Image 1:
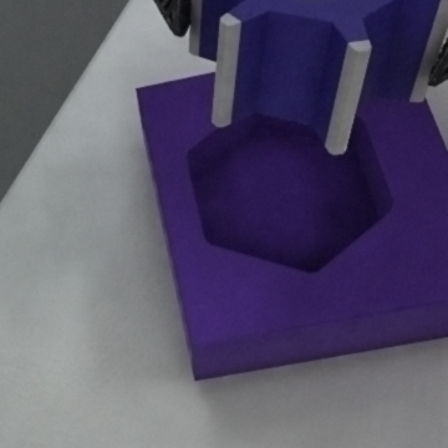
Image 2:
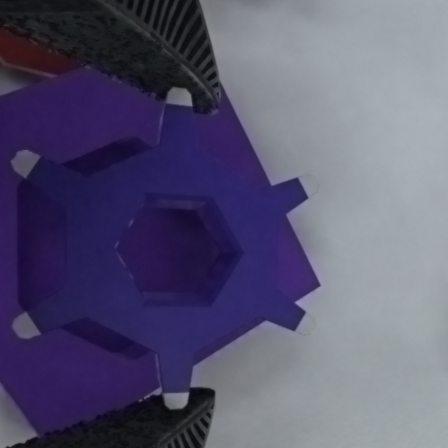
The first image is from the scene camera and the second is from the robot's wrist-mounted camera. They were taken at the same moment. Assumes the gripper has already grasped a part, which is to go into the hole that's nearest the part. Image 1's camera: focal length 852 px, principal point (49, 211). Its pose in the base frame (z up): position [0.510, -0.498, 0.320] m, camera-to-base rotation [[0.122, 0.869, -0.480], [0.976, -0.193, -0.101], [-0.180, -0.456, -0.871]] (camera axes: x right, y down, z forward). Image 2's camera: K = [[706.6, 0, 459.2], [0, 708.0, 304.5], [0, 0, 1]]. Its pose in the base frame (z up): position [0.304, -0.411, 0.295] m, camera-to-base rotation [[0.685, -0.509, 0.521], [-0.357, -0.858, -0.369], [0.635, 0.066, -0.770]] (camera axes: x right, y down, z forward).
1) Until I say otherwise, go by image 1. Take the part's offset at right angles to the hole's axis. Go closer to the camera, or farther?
Closer.

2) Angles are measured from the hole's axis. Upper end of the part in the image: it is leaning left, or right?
right

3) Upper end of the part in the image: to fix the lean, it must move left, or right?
left

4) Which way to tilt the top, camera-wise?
Toward the camera.

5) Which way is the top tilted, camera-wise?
Away from the camera.
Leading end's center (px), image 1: (301, 73)
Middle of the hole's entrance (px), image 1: (285, 179)
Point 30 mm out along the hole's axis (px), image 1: (291, 135)
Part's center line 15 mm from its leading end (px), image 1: (308, 33)
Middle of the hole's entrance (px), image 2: (132, 249)
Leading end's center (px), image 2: (168, 250)
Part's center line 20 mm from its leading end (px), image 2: (173, 250)
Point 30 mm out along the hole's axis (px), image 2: (159, 249)
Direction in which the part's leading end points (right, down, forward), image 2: [-0.42, -0.07, 0.90]
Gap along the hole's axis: 57.0 mm
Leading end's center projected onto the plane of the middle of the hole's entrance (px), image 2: (114, 249)
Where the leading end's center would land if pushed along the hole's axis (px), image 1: (289, 166)
